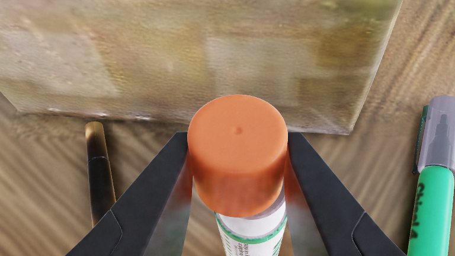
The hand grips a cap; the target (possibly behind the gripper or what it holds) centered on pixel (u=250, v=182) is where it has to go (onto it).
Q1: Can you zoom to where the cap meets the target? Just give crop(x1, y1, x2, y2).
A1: crop(140, 56, 340, 256)
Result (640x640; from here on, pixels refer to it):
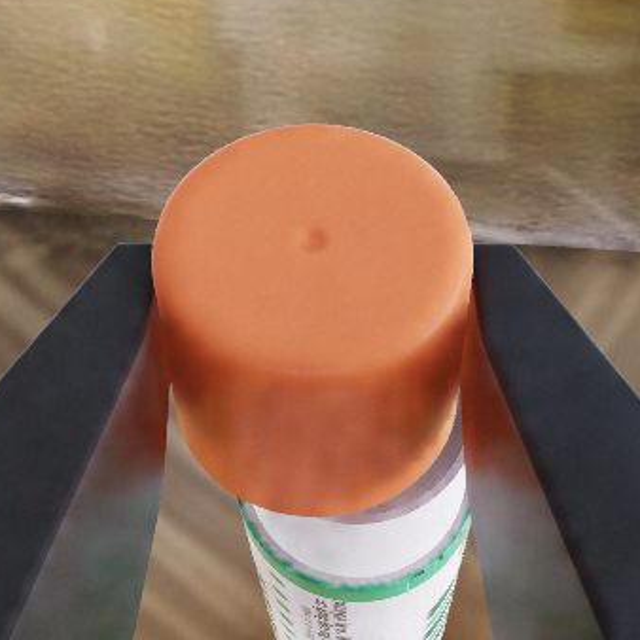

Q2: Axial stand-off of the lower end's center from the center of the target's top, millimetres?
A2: 3.0 mm

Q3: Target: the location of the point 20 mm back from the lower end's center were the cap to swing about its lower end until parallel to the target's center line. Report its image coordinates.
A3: (308, 296)

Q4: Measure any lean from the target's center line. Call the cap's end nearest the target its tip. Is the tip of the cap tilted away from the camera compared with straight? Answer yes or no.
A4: no

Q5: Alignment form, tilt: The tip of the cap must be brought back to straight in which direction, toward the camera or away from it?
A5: The tip must be brought back 9° away from the camera.

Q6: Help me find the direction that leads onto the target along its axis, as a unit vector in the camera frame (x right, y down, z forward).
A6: [0.05, 0.47, 0.88]

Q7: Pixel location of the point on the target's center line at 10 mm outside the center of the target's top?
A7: (354, 363)

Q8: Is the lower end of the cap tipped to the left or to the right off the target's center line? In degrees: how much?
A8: Left, 1 deg

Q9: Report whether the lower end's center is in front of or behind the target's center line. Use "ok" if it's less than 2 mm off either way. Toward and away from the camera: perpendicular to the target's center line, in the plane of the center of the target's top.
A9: ok

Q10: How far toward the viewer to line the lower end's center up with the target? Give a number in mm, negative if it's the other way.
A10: +0.6

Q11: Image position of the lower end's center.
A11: (315, 388)

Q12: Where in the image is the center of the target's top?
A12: (355, 404)

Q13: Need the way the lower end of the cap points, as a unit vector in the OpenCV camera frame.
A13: [0.03, 0.60, 0.80]

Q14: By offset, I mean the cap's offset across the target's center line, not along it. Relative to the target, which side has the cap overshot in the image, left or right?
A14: Left

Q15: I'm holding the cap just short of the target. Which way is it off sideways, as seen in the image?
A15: Left.

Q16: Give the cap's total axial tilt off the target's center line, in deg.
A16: 9 deg
